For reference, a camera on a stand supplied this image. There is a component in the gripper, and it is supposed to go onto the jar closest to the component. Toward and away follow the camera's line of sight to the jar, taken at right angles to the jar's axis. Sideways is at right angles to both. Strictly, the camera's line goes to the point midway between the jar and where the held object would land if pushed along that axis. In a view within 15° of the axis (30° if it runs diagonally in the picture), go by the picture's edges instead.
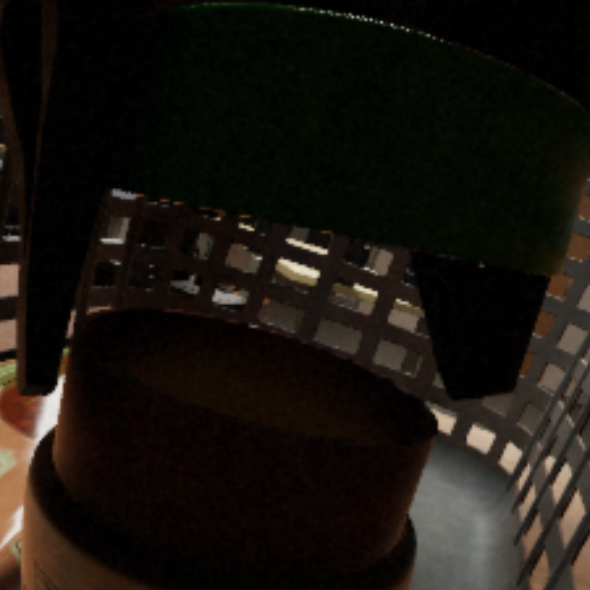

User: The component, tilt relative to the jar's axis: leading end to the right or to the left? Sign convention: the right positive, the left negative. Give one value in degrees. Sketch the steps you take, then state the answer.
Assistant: Leading end at [332, 217]
20 mm back along its center line: [372, 79]
If it were straight, that would be at [389, 86]
The difference has a component of 17.8 px to the left
At about 7.06 px/mm, that's 17.8 / 7.06 = 2.5 mm
Its top leans asin(2.5 / 20) = 7° that way, so its leading end points to the right
Final answer: 7
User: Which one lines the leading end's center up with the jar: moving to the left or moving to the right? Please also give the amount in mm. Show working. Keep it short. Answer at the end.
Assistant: Leading end at [332, 217], jar at [260, 364]
Gap along the axis ≈ 24.3 mm
Pushed straight on, it lands at [277, 379]
Its miss has a component of 20.5 px to the right
Scale that way ≈ 6.53 px/mm
Offset = 20.5 / 6.53 = 3.1 mm
Final answer: left, 3.1 mm
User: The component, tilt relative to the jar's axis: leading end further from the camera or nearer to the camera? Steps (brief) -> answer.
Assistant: If it were straight, the component would be seen about 90° from end-on
It's seen about 87° from end-on
Its top leans 90 - 87 = 3° nearer to the camera, so its leading end points further from the camera
Final answer: further
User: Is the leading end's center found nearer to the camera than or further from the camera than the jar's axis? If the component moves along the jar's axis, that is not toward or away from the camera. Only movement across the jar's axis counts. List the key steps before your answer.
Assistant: Leading end at [332, 217], jar at [260, 364]
Gap along the axis ≈ 24.3 mm
Pushed straight on, it lands at [277, 379]
Its miss has a component of 9.4 px nearer to the camera
Scale that way ≈ 1.63 px/mm
Offset = 9.4 / 1.63 = 5.8 mm
Final answer: nearer
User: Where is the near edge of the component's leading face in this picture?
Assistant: [334, 236]
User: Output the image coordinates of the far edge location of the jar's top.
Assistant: [272, 330]
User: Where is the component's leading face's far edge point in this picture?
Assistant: [332, 207]
